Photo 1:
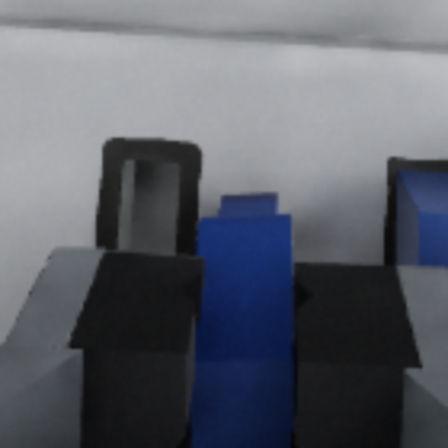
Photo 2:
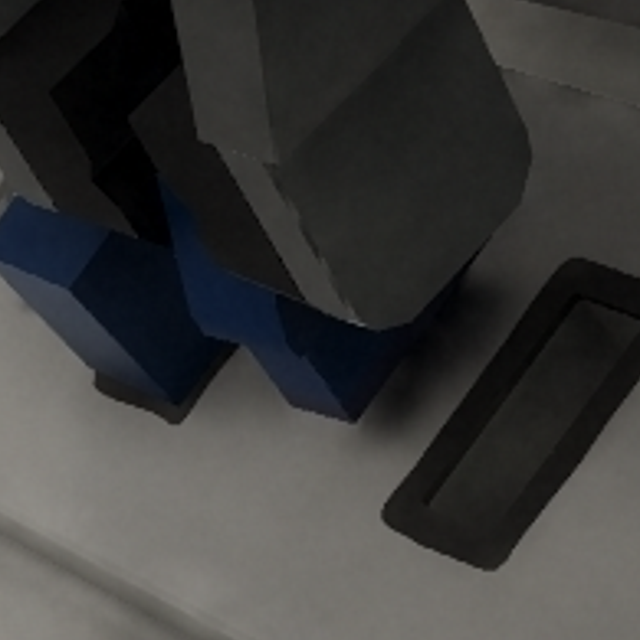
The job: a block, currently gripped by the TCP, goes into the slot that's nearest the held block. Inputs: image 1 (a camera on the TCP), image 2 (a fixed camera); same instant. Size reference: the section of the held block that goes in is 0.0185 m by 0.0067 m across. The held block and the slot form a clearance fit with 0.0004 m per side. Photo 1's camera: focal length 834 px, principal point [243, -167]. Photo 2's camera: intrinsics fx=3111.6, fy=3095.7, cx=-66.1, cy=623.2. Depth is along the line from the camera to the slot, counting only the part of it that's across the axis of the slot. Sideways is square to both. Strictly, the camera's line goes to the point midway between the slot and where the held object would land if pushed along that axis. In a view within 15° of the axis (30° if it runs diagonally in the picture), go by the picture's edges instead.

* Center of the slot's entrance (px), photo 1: [145, 243]
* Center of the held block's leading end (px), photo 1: [253, 273]
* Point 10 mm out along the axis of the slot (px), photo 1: [131, 274]
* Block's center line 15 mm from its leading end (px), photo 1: [248, 345]
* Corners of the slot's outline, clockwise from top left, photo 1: [121, 158], [181, 162], [170, 331], [109, 326]
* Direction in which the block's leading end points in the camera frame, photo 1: [0.05, 0.05, 1.00]
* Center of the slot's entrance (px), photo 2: [533, 411]
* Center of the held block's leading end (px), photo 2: [391, 319]
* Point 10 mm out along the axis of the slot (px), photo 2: [468, 334]
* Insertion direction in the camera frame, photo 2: [0.57, 0.49, 0.66]
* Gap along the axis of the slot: 3.6 mm
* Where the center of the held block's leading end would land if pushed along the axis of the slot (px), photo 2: [414, 346]
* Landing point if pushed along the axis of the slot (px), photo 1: [254, 262]

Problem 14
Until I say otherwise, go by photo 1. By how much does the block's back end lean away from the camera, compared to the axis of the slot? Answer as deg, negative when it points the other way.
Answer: +5

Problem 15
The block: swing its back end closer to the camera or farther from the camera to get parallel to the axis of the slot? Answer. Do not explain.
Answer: Closer

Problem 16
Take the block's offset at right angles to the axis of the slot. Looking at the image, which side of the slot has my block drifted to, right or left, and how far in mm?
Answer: Right, 13.4 mm

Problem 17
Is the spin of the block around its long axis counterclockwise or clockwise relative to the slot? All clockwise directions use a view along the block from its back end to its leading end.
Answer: Counterclockwise
